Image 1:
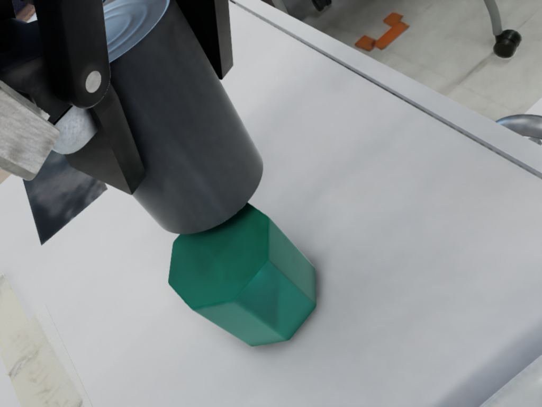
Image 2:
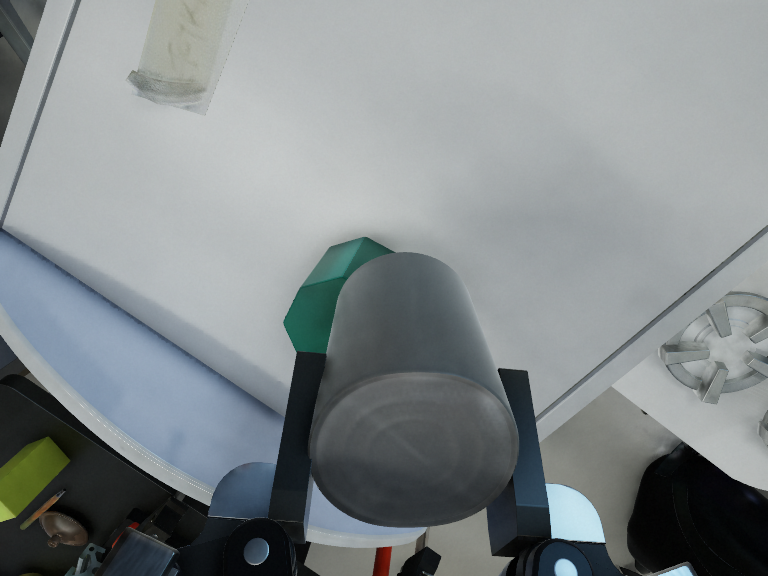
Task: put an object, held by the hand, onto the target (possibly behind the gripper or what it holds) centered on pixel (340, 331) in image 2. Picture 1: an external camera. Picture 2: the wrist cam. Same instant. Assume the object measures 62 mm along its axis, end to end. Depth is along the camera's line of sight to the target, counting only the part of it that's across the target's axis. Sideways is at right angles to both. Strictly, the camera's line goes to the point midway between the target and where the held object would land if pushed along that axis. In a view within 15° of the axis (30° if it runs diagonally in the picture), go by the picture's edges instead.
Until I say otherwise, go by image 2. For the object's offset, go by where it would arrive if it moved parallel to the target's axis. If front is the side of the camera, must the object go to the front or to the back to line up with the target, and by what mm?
To the back, 16.9 mm.

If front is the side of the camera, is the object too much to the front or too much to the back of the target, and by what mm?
Too much to the front, 16.9 mm.

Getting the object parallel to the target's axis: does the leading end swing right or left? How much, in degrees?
8° right

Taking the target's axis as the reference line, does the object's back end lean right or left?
Right
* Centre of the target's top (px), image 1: (216, 250)
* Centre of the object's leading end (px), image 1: (208, 186)
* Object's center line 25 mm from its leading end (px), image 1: (171, 134)
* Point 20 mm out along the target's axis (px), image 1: (181, 221)
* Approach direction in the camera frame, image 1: [0.44, 0.51, 0.74]
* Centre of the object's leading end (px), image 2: (403, 313)
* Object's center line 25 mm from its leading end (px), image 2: (406, 358)
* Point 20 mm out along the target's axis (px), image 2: (325, 363)
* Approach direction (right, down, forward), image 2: [0.15, -0.42, 0.90]
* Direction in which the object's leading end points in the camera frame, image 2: [0.00, -0.43, 0.90]
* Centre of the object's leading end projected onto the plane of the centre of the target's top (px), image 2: (405, 308)
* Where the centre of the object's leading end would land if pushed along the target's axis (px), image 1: (214, 192)
